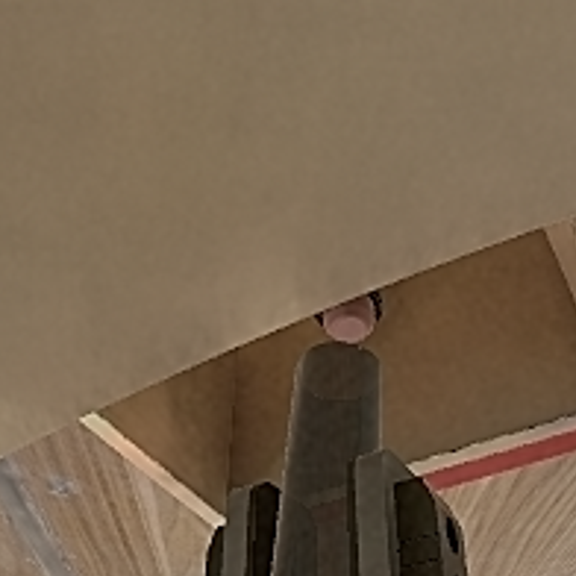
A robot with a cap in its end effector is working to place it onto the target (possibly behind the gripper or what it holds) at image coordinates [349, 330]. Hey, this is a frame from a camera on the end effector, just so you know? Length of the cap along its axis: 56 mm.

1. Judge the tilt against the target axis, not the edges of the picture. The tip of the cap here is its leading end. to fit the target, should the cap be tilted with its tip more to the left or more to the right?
left
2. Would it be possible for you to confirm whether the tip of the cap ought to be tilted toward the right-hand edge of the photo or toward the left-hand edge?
It ought to be tilted toward the left-hand edge.
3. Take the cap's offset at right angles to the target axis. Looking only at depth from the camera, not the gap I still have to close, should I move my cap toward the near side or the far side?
Toward the near side.
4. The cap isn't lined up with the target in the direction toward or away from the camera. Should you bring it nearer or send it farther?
Nearer
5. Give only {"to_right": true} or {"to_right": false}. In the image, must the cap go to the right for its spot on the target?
{"to_right": true}
